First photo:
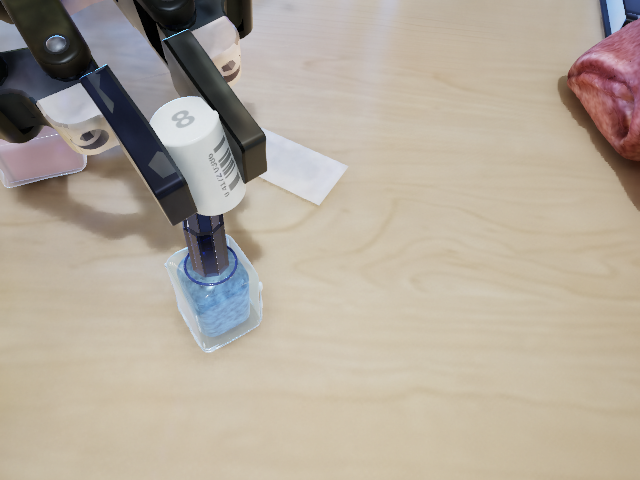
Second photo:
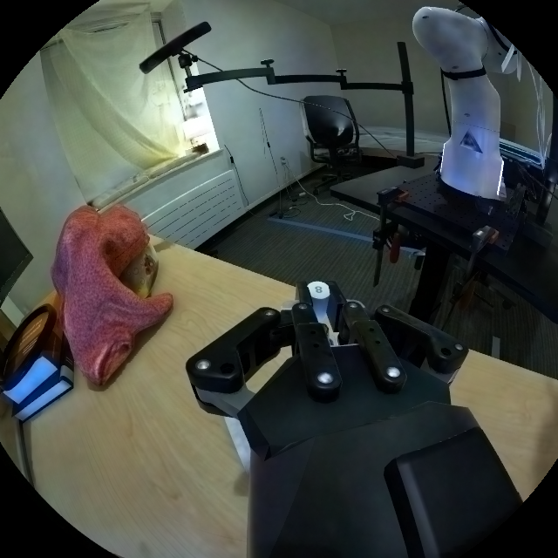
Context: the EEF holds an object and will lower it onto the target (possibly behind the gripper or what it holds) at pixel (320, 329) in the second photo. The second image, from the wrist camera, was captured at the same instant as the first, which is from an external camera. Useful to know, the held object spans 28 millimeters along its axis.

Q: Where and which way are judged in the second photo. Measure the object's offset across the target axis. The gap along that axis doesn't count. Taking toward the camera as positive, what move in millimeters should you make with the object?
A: 4 mm
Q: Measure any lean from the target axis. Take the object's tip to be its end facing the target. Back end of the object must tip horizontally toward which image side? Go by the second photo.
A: Left
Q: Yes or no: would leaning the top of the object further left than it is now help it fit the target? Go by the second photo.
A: yes
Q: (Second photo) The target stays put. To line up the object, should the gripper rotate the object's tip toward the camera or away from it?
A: Rotate the tip 2° toward the camera.
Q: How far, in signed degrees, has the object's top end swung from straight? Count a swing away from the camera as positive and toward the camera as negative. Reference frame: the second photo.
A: -2°
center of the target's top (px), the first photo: [203, 219]
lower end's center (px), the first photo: [216, 191]
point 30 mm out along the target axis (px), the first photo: [189, 147]
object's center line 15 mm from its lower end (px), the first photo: [199, 155]
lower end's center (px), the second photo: [313, 314]
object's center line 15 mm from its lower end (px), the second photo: [316, 301]
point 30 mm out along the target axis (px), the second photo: [318, 304]
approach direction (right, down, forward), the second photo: [0.19, 0.74, 0.64]
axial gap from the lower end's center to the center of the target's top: 15 mm
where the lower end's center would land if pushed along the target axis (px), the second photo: [315, 325]
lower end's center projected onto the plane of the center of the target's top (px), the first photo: [220, 224]
